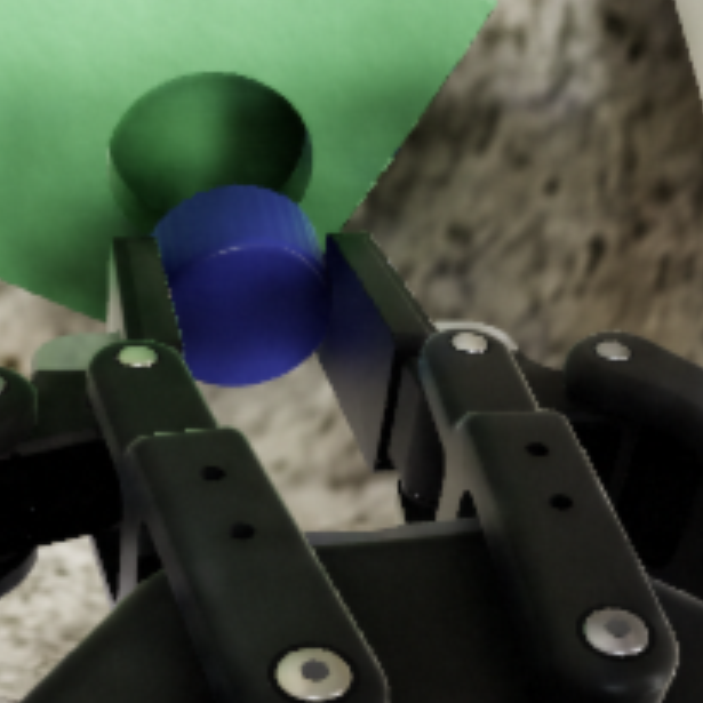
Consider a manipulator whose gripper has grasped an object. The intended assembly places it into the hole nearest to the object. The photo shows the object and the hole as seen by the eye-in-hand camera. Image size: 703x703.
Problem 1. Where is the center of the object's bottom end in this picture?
(231, 262)
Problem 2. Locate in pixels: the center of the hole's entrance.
(210, 166)
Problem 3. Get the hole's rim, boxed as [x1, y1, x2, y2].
[106, 72, 312, 251]
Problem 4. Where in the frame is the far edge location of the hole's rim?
(219, 251)
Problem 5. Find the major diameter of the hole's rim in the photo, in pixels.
207
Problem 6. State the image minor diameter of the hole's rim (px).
178
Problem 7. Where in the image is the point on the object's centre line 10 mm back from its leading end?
(239, 296)
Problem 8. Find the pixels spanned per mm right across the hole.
6.0
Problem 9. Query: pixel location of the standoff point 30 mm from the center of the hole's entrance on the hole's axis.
(220, 272)
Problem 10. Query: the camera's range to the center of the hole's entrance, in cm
17.7 cm
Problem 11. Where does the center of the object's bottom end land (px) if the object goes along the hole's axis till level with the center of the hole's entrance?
(230, 251)
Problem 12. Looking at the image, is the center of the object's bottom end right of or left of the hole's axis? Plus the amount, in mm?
1.8 mm right
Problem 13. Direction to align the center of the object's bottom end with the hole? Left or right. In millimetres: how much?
1.8 mm left
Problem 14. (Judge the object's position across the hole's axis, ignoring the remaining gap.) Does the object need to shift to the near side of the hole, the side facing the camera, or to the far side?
near
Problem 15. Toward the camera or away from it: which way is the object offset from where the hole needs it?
Away
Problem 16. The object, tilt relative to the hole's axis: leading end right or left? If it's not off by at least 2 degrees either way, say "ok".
left
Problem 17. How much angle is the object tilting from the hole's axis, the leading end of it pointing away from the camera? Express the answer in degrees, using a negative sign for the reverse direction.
1
